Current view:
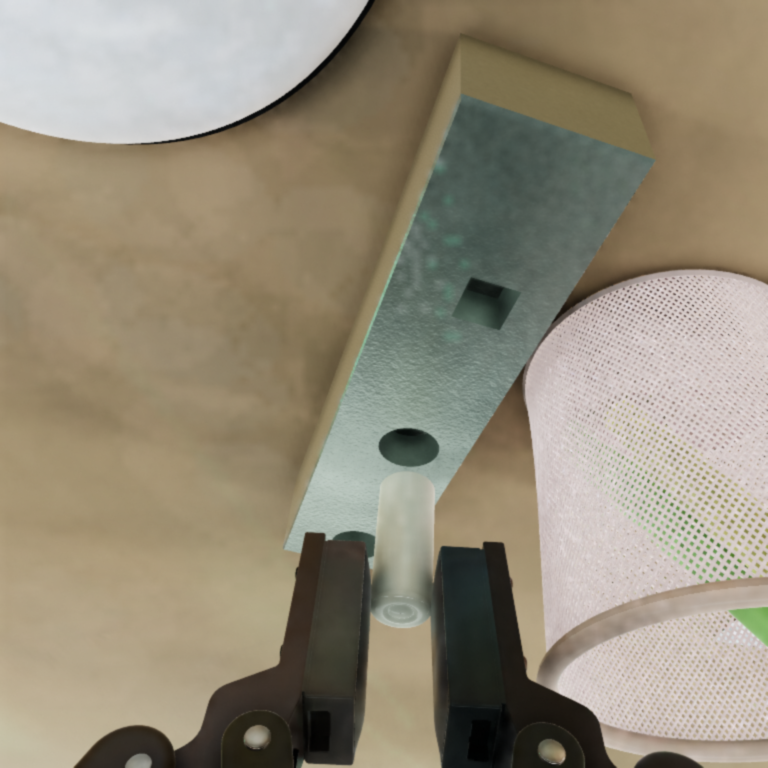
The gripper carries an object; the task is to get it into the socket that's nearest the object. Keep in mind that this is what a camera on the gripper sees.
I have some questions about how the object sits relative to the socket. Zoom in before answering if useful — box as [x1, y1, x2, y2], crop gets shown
[300, 400, 580, 680]
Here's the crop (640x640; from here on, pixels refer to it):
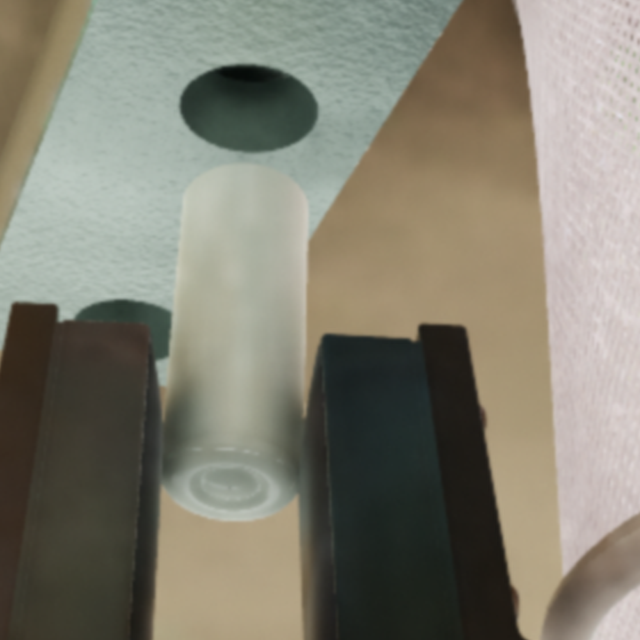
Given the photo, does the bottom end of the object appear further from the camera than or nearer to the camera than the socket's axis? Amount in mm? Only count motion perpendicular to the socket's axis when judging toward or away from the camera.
1.7 mm further
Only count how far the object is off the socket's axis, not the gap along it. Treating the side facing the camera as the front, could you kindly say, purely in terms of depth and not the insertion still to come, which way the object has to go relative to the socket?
Toward the front
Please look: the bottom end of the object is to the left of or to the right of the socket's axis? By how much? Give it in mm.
0.3 mm right
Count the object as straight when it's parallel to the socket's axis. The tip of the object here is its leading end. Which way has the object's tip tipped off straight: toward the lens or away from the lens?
Away from the lens, by 5°.
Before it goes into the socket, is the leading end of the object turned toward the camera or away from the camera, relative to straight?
away
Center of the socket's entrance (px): (248, 109)
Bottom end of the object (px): (245, 203)
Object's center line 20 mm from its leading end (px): (238, 338)
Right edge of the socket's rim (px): (318, 114)
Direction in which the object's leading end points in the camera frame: [0.07, -0.65, 0.75]
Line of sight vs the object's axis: 49°
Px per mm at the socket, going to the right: 7.9
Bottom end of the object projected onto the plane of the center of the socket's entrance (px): (250, 118)
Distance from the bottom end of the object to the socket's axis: 1.8 mm
